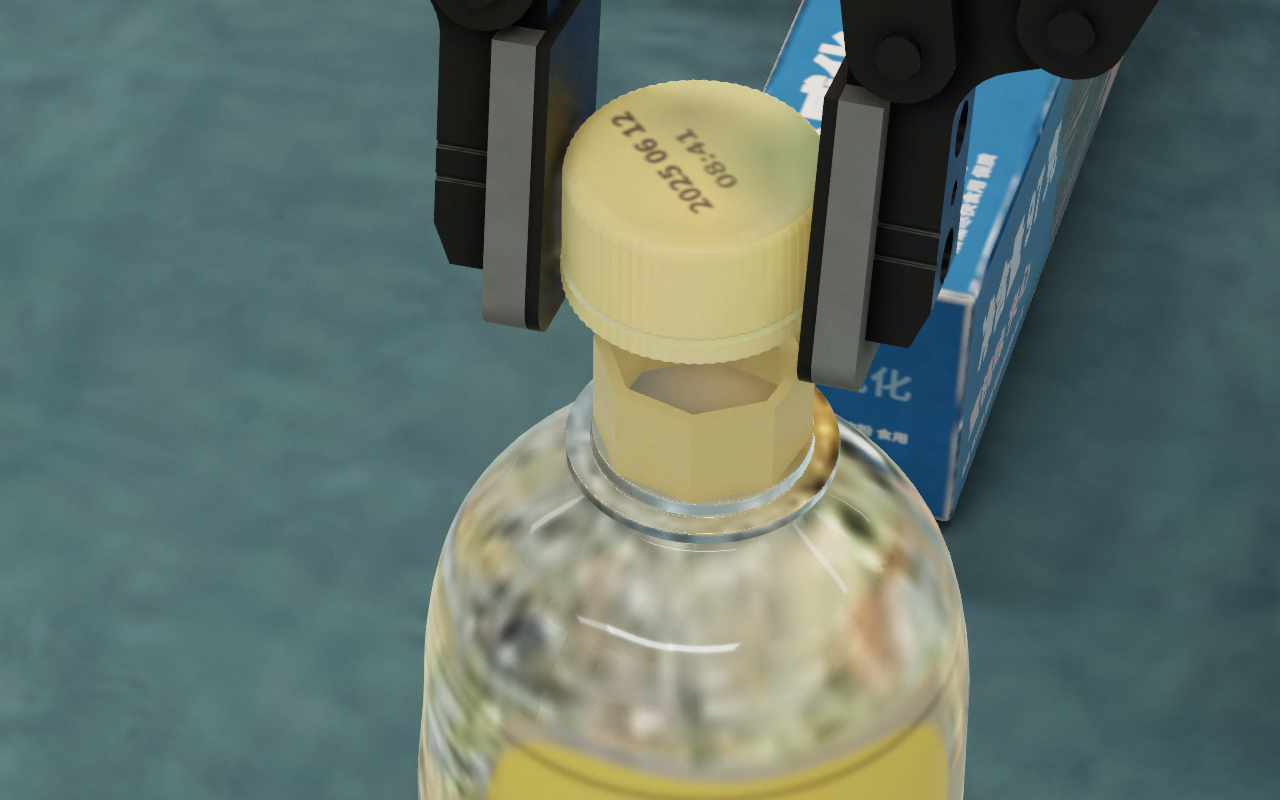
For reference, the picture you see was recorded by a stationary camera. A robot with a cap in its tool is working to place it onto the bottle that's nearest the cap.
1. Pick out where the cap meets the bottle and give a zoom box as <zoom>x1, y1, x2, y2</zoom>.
<zoom>490, 130, 990, 630</zoom>
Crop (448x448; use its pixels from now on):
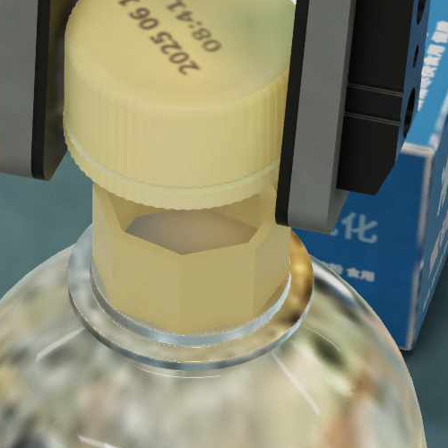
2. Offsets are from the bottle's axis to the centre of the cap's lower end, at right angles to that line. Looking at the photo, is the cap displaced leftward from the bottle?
Yes
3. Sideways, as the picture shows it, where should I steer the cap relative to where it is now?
Further right
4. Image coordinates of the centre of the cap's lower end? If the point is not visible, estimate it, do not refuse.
[184, 127]
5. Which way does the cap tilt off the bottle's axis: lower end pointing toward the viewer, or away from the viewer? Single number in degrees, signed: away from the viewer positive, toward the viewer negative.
0
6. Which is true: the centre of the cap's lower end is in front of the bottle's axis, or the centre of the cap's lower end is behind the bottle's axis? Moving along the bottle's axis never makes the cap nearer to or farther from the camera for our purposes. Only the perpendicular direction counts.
behind
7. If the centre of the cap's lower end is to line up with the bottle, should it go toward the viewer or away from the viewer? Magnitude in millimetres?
2 mm toward
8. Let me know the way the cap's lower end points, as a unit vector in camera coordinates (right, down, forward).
[0.00, 0.72, 0.69]
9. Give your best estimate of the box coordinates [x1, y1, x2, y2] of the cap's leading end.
[63, 47, 306, 211]
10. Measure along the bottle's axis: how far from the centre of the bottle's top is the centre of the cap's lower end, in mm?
9 mm
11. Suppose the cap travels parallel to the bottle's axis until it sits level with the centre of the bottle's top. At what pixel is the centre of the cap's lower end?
[183, 182]
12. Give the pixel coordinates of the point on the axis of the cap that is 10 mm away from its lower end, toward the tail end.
[185, 68]
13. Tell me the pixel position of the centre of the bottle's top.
[192, 193]
